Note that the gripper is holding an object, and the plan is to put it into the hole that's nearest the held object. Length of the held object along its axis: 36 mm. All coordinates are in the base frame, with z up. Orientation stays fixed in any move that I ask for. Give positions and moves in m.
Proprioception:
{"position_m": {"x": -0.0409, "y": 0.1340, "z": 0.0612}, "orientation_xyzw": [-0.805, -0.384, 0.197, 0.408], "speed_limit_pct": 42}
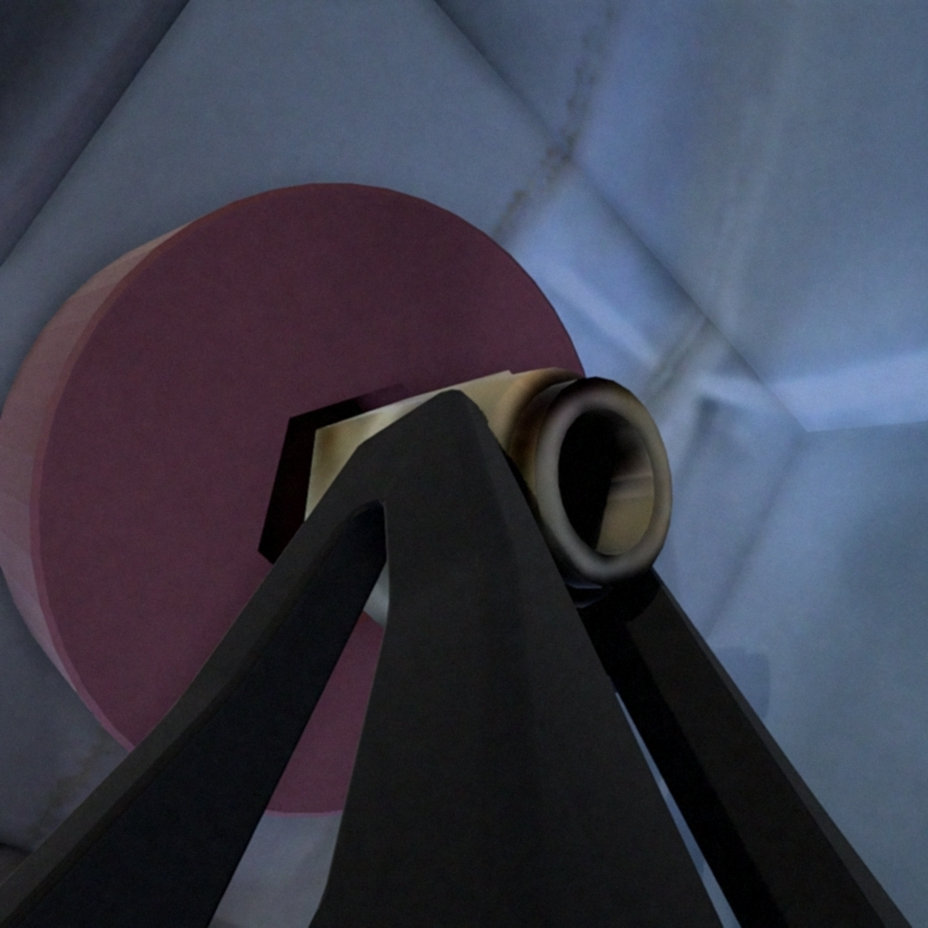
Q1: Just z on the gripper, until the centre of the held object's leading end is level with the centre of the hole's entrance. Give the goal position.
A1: {"x": -0.0409, "y": 0.1340, "z": 0.0552}
